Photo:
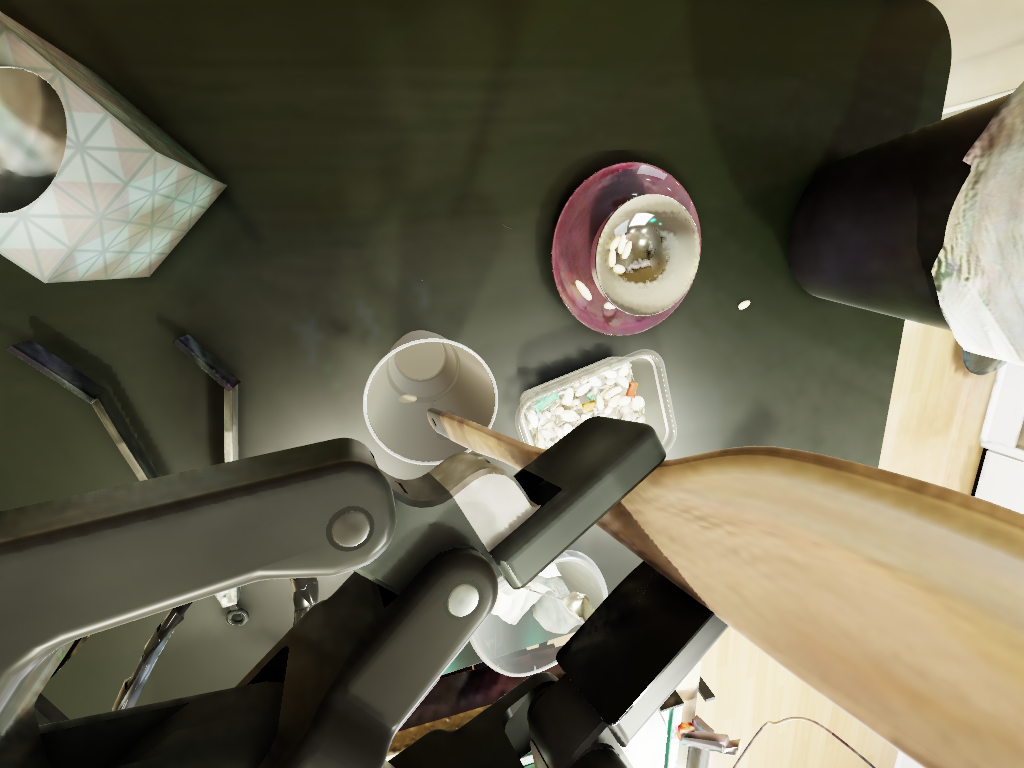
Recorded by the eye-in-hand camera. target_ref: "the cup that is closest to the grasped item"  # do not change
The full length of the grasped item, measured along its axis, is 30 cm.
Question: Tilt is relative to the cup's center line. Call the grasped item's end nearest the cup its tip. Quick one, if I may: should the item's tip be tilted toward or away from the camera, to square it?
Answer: Toward
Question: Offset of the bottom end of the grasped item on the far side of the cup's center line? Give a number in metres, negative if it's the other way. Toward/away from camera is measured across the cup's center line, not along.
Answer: 0.0043
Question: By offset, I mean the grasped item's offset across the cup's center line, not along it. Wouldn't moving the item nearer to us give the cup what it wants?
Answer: Yes
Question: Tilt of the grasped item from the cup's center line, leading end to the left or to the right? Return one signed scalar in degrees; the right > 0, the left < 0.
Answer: -11
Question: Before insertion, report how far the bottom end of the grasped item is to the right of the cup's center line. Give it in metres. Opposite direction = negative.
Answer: -0.0029
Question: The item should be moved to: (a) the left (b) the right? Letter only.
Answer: b
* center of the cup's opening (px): [433, 404]
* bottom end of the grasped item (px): [433, 420]
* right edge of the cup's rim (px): [494, 388]
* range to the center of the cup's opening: 31.7 cm
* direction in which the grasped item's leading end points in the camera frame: [-0.39, -0.03, 0.92]
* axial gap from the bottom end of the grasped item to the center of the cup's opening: 0.0198 m
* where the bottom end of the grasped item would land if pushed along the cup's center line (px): [430, 410]
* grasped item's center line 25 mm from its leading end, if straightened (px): [436, 433]
